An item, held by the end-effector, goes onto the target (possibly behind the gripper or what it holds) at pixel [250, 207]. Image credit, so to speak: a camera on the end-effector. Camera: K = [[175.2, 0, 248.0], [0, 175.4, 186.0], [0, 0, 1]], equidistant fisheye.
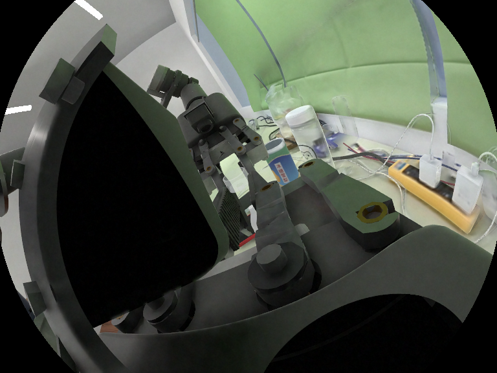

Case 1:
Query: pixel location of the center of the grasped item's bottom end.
(243,190)

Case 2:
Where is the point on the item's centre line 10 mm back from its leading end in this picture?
(237,180)

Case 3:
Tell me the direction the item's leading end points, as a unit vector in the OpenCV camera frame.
[0.43, 0.78, 0.46]

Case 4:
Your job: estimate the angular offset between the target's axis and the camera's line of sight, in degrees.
58

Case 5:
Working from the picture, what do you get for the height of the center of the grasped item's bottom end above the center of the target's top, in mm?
13.4

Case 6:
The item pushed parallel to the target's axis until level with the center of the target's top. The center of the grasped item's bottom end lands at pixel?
(251,202)

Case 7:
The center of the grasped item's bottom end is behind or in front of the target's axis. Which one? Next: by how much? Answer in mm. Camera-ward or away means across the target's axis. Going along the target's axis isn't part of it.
6.2 mm behind

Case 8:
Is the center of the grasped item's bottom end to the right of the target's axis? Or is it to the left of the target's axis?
Right

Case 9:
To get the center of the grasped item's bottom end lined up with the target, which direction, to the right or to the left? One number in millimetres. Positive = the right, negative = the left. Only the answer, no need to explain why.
-2.5

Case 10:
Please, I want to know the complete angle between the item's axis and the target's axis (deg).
4
